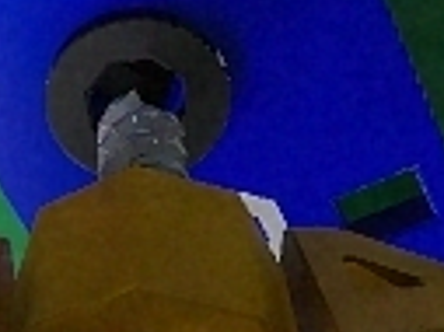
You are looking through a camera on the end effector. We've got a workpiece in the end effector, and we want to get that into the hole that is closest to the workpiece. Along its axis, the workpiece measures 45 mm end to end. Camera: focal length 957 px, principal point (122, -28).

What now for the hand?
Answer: It's lined up and straight, so guide it straight in.

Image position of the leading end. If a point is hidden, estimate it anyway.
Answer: (140, 123)

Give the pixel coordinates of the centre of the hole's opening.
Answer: (137, 104)

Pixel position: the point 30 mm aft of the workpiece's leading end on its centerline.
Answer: (147, 289)

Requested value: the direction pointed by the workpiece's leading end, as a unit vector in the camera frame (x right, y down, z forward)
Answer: [0.00, -0.37, 0.93]

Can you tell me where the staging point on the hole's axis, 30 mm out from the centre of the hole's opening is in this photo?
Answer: (143, 250)

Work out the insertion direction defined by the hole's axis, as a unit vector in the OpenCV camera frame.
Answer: [0.00, -0.36, 0.93]

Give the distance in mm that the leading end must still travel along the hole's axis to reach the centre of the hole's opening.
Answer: 6 mm

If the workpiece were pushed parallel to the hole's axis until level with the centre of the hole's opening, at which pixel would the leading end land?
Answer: (139, 101)

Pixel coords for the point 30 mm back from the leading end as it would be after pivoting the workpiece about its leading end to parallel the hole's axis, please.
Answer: (146, 285)

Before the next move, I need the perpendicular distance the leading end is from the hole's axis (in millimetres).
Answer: 0 mm
